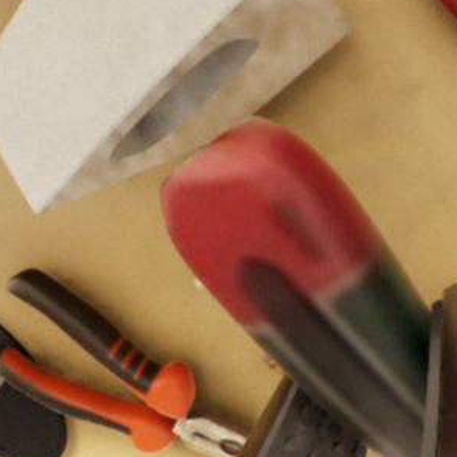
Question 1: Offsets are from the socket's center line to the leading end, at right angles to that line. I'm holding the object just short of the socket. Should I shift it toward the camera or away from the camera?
I should shift it away from the camera.
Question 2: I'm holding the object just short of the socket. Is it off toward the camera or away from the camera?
It's off toward the camera.
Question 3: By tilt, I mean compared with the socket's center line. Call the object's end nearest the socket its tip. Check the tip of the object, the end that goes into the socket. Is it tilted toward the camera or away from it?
Toward the camera
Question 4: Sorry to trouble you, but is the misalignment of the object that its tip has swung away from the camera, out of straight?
No
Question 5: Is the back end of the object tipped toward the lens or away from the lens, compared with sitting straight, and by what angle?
Away from the lens, 4.8°
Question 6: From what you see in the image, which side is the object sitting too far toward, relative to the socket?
The left
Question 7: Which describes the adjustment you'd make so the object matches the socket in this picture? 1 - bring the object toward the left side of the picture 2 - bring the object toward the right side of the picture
2
